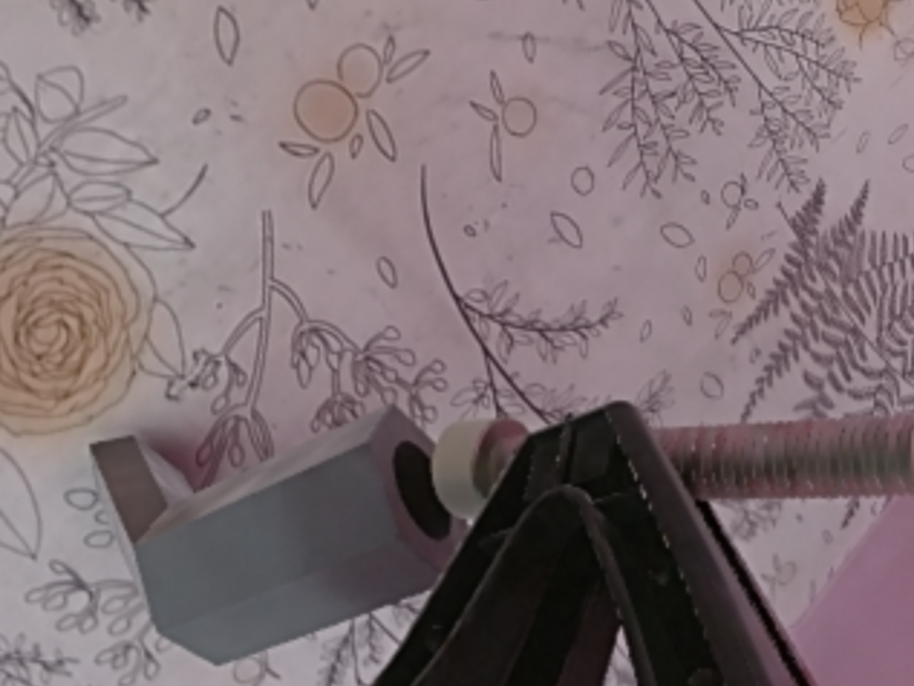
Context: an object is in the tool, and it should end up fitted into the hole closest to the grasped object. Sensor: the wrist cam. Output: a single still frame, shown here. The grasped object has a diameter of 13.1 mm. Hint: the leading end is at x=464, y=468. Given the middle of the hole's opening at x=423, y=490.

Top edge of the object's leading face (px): x=453, y=420
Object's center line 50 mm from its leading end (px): x=814, y=459
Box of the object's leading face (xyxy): [428, 419, 497, 518]
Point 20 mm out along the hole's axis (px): x=546, y=438
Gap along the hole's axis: 11 mm
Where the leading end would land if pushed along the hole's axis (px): x=397, y=496
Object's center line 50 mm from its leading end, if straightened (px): x=821, y=316

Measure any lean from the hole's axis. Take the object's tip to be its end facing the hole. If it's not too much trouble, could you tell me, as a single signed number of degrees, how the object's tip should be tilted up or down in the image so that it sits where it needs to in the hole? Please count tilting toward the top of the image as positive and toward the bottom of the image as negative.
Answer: -15°

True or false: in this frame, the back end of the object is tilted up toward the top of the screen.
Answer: False

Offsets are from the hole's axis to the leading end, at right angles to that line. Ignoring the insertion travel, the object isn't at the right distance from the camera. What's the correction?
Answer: Move it farther from the camera.

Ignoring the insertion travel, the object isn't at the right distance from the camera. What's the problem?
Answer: It's too close to the camera.

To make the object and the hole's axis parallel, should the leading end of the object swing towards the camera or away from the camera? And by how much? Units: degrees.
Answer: Towards, 25°

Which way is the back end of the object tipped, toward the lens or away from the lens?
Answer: Toward the lens
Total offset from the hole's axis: 9 mm
